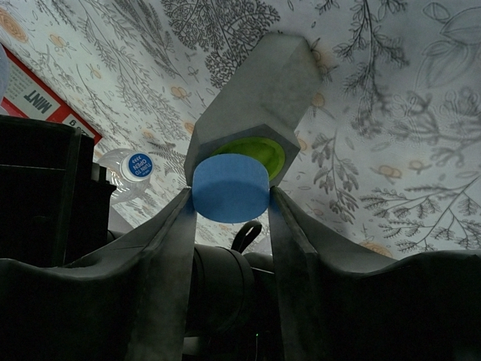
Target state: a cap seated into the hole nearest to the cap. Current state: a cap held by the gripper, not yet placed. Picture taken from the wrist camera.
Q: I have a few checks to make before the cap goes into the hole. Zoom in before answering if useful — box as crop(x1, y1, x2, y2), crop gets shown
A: crop(130, 70, 320, 260)
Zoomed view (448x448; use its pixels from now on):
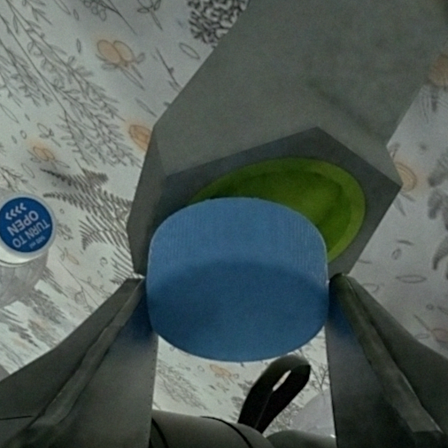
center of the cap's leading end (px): [238, 255]
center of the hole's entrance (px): [268, 230]
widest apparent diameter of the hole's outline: 172 px
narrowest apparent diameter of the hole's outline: 106 px
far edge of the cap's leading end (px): [253, 305]
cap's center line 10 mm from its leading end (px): [237, 299]
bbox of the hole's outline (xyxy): [183, 169, 351, 283]
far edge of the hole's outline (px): [281, 277]
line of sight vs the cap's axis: 52 degrees
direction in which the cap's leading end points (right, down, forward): [0.00, -0.79, 0.62]
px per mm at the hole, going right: 4.9
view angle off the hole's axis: 52 degrees
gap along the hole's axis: 12 mm
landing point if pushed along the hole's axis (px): [225, 209]

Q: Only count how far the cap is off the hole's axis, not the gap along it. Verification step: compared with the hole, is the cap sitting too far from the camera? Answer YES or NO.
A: NO

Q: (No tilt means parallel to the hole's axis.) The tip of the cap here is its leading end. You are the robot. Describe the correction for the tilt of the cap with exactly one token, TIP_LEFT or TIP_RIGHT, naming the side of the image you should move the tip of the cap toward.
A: TIP_LEFT

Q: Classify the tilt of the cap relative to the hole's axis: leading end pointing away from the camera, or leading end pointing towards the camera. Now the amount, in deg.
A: away, 3 degrees

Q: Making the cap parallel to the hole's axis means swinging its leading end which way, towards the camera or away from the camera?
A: towards
